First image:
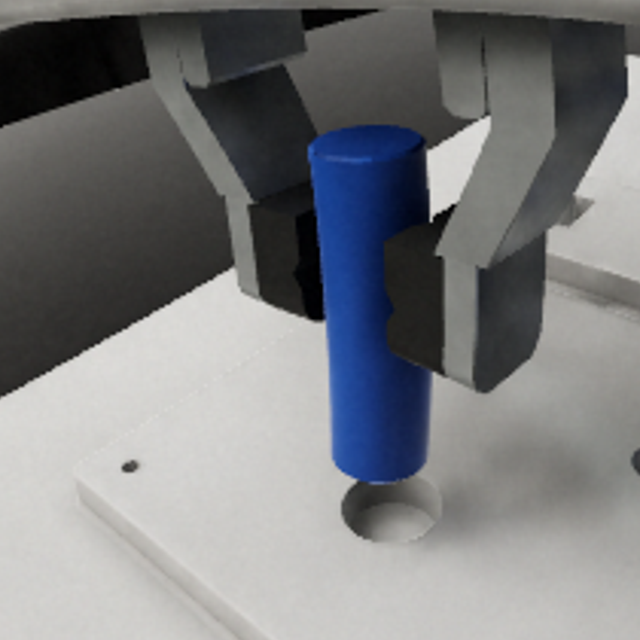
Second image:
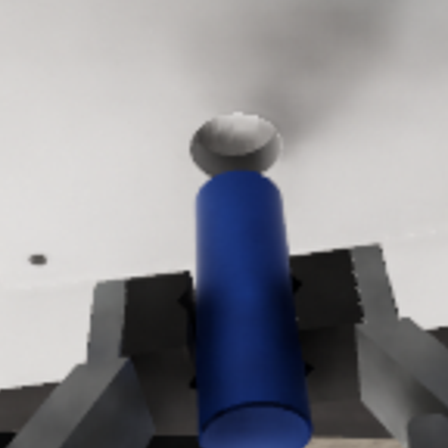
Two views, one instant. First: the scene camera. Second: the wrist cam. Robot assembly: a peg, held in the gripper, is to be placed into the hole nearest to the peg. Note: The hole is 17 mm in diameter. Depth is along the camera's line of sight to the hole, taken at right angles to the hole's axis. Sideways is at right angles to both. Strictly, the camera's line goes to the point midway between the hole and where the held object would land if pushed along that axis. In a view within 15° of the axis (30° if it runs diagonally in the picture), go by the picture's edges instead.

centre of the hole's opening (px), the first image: (391, 505)
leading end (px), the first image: (379, 453)
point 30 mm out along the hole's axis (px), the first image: (386, 349)
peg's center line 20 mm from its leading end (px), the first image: (380, 338)
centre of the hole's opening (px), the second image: (236, 148)
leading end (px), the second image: (238, 202)
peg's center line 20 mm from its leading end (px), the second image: (244, 283)
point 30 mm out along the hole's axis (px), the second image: (246, 271)
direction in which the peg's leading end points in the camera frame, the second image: [-0.10, -0.65, 0.75]
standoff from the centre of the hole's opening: 12 mm
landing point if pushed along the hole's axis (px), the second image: (234, 157)
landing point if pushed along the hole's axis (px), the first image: (380, 510)
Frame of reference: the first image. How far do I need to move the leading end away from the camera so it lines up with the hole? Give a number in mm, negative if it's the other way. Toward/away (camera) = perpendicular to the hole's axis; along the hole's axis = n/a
1
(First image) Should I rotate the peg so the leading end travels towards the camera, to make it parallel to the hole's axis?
no
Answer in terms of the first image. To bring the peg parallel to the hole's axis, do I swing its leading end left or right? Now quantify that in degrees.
3 degrees right
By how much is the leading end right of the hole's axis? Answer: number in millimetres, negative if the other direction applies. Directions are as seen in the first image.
-2
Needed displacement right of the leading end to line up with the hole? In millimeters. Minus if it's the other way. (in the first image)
2
